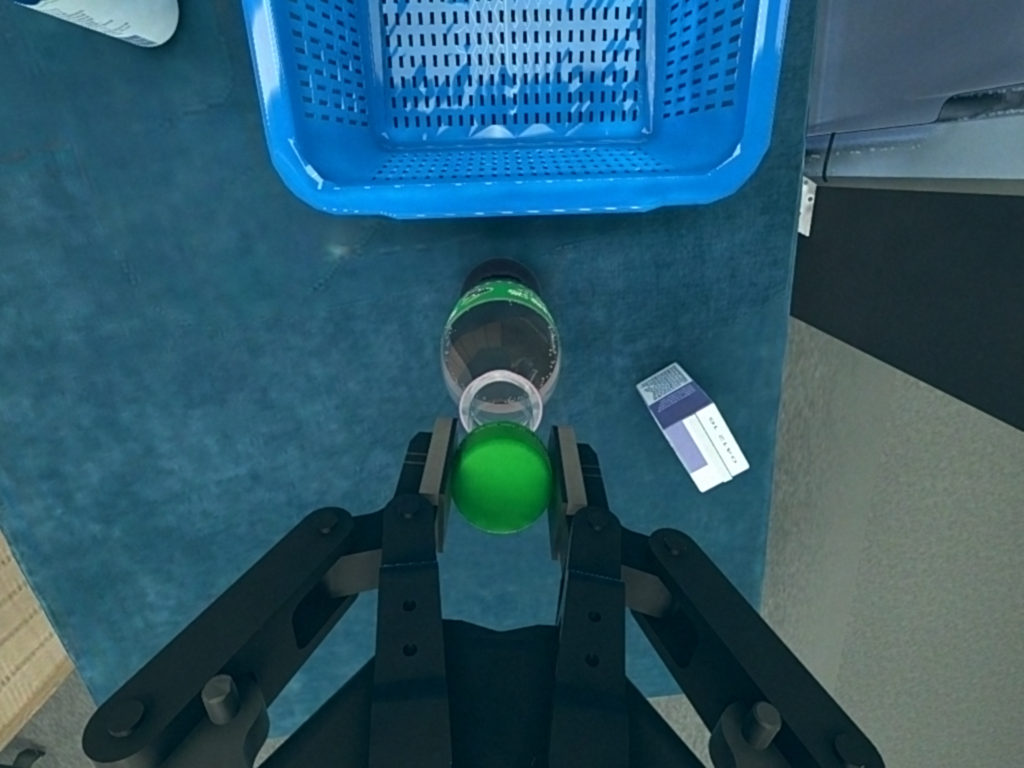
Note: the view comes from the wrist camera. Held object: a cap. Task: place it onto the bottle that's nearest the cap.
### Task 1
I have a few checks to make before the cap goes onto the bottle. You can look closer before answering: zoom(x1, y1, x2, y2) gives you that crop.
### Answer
zoom(420, 350, 610, 540)
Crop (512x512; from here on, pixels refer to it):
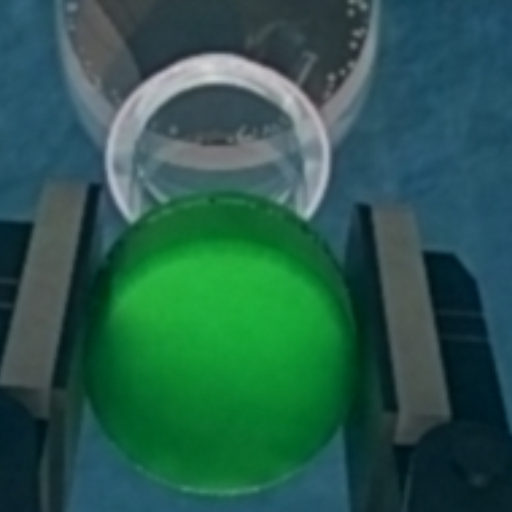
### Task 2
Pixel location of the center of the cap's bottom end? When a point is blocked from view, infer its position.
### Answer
(220, 314)
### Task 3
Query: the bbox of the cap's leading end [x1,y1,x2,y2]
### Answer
[90, 189, 350, 433]
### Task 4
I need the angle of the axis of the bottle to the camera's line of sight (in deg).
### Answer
27
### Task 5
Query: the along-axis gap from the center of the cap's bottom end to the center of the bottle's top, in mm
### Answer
30
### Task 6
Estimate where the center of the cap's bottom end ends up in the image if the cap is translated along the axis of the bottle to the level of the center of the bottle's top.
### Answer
(220, 202)
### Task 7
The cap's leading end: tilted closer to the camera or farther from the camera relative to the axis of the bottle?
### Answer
Farther
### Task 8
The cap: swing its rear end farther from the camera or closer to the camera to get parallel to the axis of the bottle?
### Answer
Farther
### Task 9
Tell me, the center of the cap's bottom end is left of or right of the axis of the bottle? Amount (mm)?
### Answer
0 mm
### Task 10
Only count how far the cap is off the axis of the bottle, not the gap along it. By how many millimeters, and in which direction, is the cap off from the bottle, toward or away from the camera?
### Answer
2 mm toward the camera
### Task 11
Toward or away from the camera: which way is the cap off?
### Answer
Toward the camera
